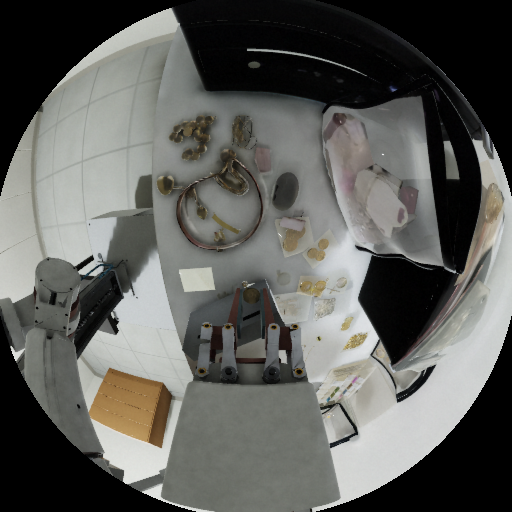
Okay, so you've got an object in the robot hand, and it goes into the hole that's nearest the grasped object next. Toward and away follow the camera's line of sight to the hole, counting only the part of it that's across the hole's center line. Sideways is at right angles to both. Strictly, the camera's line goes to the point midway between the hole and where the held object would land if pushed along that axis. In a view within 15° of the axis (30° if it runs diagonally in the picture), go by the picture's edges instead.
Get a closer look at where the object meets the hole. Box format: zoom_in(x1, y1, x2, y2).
zoom_in(200, 250, 300, 350)
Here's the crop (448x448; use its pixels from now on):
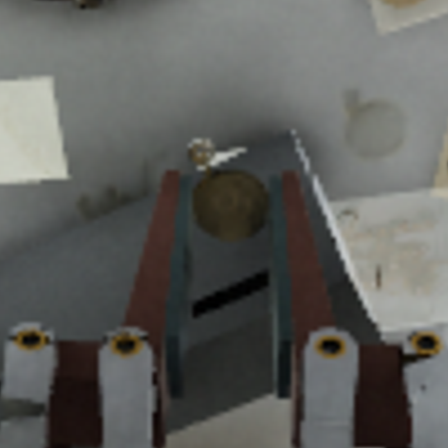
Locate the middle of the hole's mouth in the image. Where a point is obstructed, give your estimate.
x=234, y=292
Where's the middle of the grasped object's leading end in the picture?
x=247, y=238
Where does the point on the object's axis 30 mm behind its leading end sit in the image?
x=198, y=146
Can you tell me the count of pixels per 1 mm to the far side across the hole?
2.2
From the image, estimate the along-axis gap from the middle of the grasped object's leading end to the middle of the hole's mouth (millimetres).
12.3 mm
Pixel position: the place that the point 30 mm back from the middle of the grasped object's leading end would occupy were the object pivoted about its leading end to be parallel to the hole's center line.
x=197, y=154
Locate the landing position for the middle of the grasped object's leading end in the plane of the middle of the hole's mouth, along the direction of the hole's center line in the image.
x=266, y=269
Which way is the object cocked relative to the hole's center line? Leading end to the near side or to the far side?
near side
